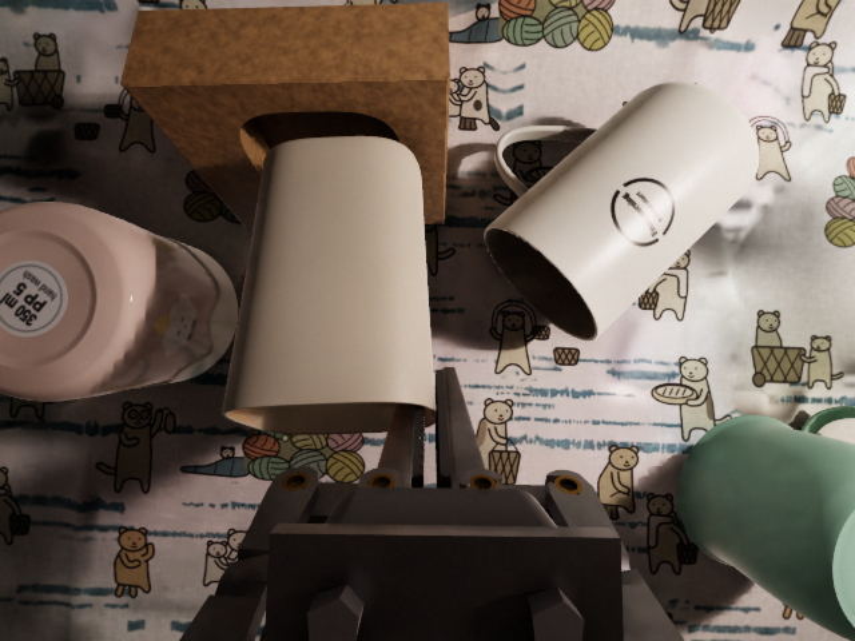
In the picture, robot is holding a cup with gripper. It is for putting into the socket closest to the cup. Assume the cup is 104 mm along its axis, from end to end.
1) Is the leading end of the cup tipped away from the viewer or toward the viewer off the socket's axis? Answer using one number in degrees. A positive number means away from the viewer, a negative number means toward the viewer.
5
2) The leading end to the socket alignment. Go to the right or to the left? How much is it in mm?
Left, 9.3 mm
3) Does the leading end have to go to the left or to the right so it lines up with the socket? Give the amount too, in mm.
Left, 9.3 mm
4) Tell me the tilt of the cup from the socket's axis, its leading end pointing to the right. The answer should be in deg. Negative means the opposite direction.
0
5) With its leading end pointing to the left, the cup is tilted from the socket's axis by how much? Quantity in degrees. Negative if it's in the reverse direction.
0
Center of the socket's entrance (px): (330, 167)
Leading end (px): (349, 189)
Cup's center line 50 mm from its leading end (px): (345, 288)
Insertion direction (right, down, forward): [-0.01, -0.96, 0.29]
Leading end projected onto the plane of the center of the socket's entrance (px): (350, 169)
